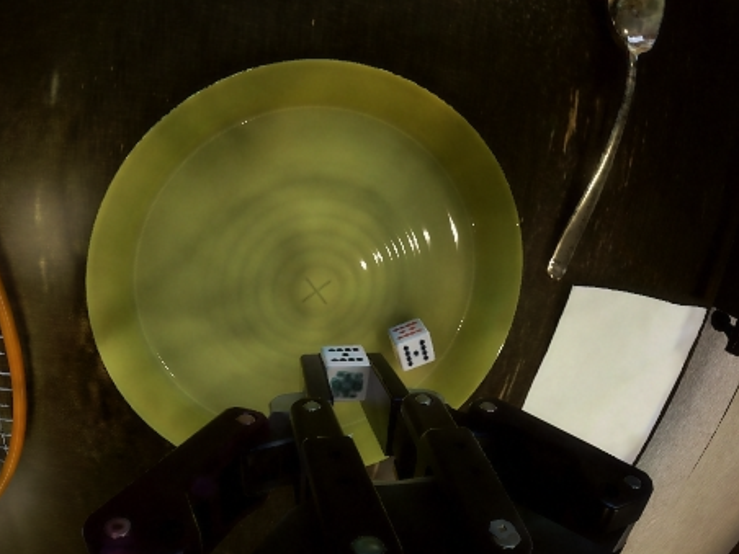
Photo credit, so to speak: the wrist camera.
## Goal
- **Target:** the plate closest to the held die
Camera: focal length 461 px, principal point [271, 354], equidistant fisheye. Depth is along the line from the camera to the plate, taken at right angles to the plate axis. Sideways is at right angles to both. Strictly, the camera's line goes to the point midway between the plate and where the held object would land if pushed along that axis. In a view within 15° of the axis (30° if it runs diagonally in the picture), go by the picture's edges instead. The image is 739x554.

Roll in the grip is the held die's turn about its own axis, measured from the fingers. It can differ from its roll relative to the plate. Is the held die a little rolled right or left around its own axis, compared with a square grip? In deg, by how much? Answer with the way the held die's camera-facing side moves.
1° right
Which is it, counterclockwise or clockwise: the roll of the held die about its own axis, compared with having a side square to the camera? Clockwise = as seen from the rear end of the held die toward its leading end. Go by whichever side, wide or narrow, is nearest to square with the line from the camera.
Clockwise
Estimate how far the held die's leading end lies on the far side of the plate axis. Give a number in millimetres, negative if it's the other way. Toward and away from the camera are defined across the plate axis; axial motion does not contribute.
17
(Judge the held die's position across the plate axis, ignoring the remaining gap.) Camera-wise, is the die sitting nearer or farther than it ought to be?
farther
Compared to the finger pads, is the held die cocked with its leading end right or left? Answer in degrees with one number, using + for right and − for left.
0
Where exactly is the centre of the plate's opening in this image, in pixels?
[322, 302]
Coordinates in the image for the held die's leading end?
[339, 363]
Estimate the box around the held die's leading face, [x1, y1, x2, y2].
[317, 344, 362, 381]
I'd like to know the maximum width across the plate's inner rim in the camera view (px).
423
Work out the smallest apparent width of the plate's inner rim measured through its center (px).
391
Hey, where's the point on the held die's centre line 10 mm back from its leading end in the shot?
[344, 377]
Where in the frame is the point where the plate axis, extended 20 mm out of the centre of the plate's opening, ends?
[334, 324]
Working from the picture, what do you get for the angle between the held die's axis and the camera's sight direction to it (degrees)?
33
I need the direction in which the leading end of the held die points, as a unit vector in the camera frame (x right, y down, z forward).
[-0.03, -0.50, 0.86]
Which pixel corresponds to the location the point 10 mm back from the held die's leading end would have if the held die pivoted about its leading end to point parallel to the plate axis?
[346, 376]
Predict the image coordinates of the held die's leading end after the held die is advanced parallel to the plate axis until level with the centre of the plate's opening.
[328, 340]
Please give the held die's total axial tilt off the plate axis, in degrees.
5
